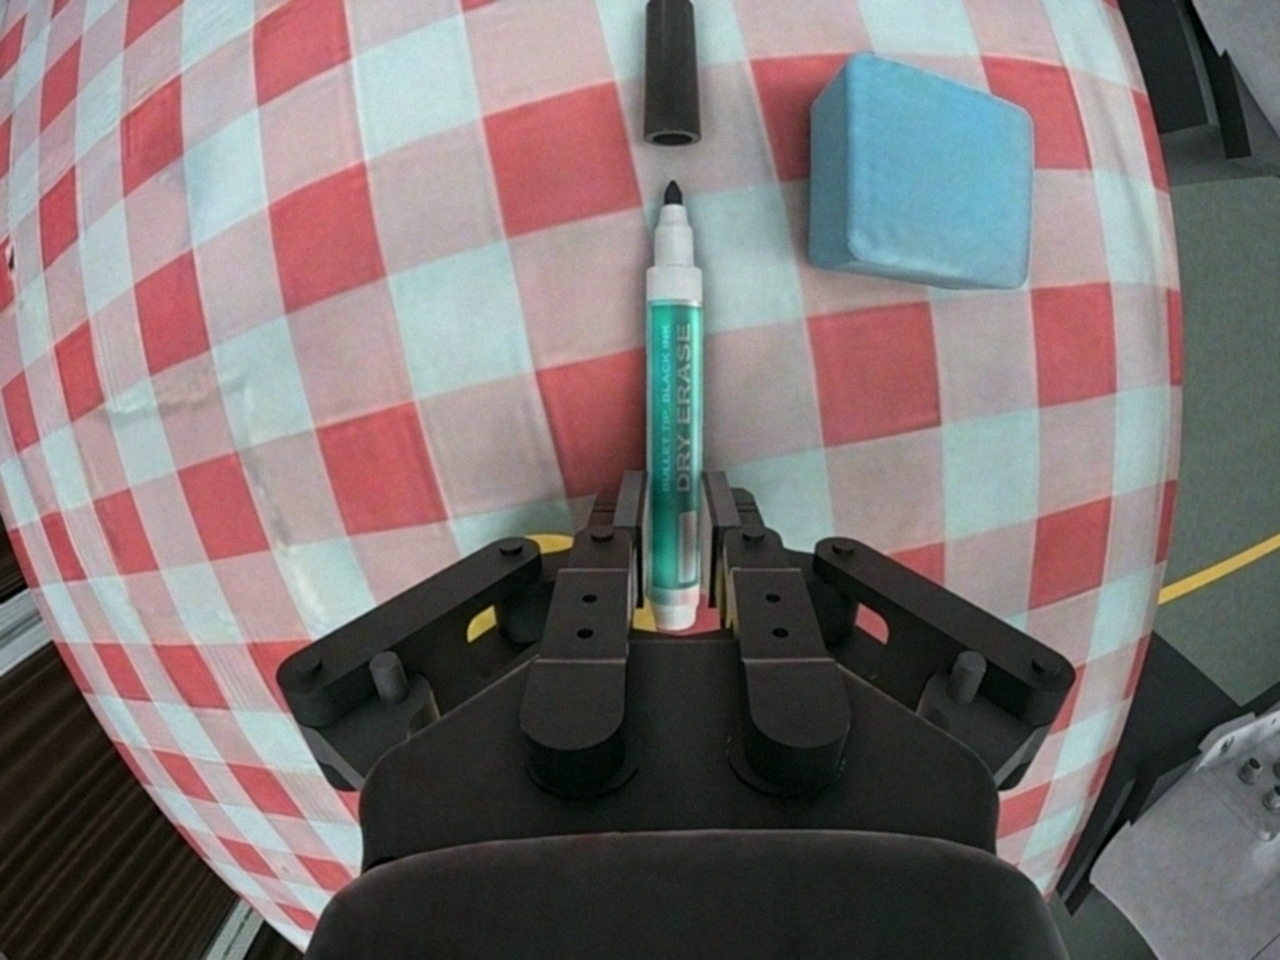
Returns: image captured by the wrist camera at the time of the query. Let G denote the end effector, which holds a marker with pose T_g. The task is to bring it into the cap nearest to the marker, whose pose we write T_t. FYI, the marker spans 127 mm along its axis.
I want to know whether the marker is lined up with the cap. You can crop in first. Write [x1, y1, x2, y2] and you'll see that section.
[560, 110, 750, 300]
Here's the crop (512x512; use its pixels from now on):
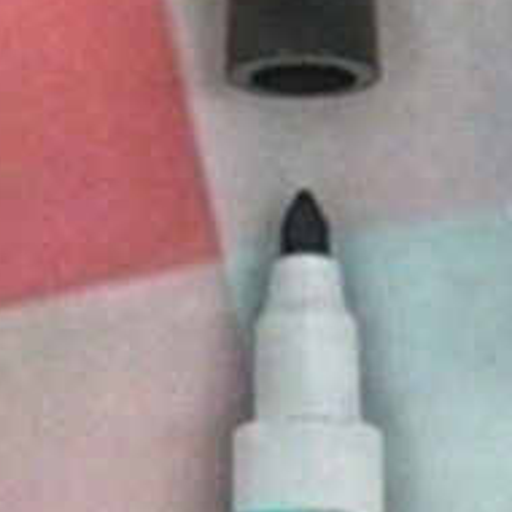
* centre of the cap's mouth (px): [303, 78]
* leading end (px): [304, 190]
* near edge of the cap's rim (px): [302, 62]
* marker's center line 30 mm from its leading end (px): [307, 465]
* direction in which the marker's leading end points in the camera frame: [-0.01, -0.98, -0.18]

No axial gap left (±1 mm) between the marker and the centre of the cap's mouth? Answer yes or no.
no
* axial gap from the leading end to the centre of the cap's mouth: 11.3 mm
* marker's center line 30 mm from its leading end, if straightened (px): [306, 469]

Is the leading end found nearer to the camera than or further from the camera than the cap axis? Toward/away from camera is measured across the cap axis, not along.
further

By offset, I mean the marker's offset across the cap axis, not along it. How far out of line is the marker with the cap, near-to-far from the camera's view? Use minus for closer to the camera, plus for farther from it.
+4.5 mm

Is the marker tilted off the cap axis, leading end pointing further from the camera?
yes

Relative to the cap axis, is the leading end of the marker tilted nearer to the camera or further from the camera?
further
